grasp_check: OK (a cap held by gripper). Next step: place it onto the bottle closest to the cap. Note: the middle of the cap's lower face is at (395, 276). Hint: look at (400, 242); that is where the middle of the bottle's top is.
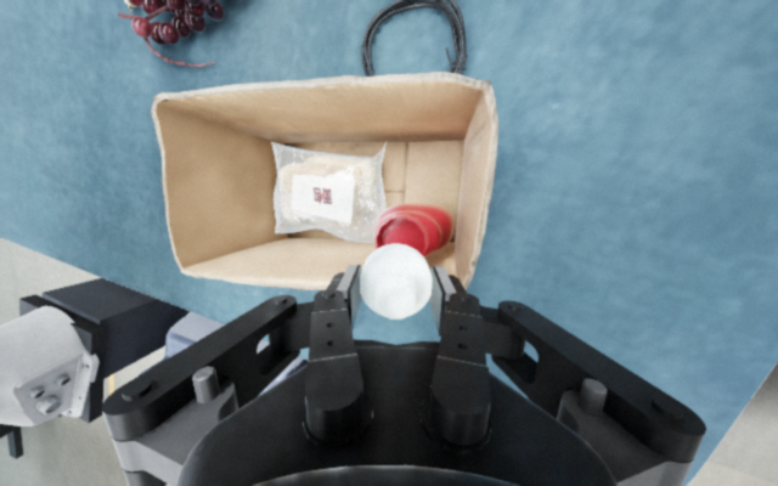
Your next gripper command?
Swing the cap's back end 11 degrees left and 4 degrees up in the image, pivoting on its leading end. Move the cap 0.018 m up in the image. Then slide it straight on.

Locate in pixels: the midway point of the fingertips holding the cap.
(395, 284)

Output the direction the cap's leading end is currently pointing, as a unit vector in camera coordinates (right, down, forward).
[0.02, -0.25, 0.97]

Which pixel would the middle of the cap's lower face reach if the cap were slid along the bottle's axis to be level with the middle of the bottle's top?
(400, 268)

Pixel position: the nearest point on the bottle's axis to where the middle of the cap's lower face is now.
(396, 247)
